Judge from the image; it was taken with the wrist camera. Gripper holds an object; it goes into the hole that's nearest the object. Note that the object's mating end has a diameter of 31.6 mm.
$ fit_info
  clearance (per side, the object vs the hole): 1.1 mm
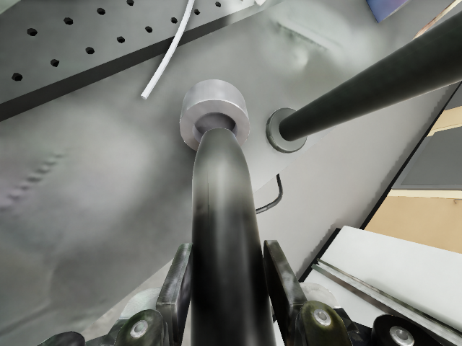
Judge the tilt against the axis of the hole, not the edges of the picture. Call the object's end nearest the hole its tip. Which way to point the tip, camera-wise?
Away from the camera.
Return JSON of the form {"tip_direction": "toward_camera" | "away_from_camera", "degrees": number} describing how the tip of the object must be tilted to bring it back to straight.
{"tip_direction": "away_from_camera", "degrees": 11}
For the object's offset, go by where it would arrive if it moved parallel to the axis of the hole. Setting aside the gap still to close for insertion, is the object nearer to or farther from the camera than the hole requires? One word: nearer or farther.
farther
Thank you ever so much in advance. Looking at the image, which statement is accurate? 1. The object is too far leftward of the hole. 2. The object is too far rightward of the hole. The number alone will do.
2
